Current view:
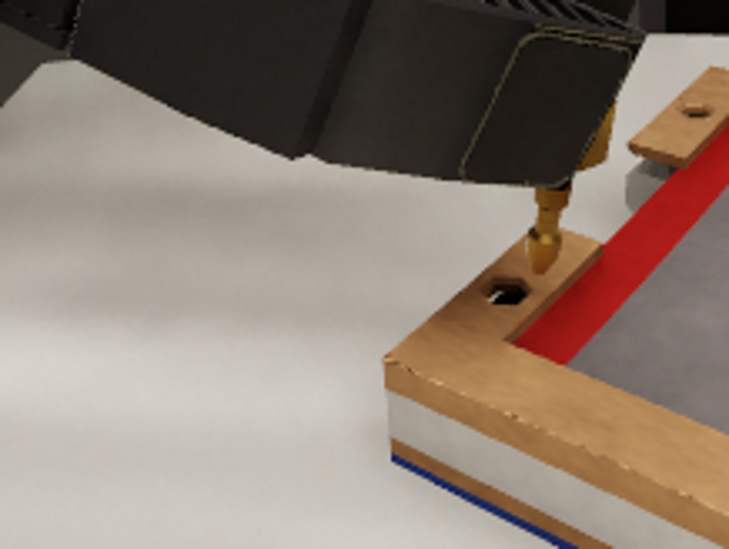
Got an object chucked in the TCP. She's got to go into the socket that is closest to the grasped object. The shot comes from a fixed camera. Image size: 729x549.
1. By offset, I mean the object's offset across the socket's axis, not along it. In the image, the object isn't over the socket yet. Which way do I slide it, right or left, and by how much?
Left, 5.8 mm
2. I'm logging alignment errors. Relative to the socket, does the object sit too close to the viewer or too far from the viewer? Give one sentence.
It sits too close to the viewer.
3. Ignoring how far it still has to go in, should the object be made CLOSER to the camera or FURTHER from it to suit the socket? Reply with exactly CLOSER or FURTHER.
FURTHER
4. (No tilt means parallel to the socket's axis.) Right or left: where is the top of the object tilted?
right
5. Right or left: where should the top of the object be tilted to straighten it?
left
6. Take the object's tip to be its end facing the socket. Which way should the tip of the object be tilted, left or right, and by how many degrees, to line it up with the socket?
Right, 9 degrees
